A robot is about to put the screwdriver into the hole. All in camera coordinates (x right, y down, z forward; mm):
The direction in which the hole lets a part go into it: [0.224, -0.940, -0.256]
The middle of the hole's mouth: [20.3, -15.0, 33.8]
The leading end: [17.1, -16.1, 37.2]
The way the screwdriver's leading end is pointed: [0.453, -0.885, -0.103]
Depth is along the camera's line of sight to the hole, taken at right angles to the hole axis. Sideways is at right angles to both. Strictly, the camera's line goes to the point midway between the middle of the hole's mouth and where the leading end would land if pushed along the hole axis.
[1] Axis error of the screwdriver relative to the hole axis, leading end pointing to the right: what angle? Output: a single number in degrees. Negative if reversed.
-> 9.8
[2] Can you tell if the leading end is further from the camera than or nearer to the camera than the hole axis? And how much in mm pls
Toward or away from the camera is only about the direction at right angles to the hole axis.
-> 2 mm further
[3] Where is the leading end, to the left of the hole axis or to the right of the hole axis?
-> Left
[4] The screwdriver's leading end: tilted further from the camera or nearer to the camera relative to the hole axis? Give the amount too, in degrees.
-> 12.9° further
